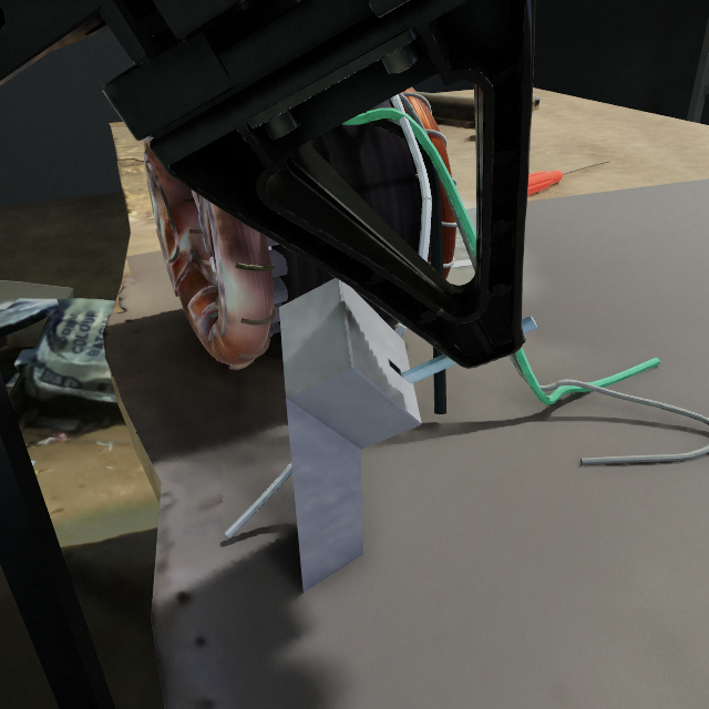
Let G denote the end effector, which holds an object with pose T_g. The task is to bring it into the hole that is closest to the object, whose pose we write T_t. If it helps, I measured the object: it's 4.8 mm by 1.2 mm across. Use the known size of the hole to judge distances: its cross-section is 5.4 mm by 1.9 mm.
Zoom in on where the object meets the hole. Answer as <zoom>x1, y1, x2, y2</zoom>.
<zoom>370, 320, 490, 440</zoom>
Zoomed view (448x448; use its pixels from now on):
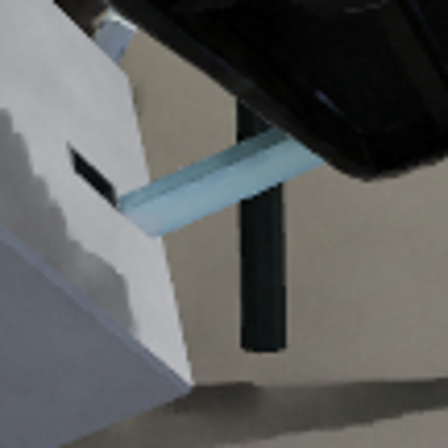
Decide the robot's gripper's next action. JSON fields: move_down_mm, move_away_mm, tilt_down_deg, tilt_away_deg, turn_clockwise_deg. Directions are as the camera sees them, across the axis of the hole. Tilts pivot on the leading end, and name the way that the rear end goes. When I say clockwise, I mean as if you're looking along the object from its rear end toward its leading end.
{"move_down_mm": -3.3, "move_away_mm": 4.4, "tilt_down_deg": 0, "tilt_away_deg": 0, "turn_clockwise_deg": 7}
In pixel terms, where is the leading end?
(132, 219)
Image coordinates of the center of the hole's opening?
(94, 178)
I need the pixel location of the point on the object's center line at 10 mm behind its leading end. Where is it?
(278, 155)
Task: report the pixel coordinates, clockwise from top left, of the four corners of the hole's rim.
(71, 147), (111, 185), (116, 208), (75, 171)
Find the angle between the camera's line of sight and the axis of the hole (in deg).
72
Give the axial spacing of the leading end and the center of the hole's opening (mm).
2.7
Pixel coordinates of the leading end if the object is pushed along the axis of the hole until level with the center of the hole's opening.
(95, 236)
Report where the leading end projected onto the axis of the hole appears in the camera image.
(130, 162)
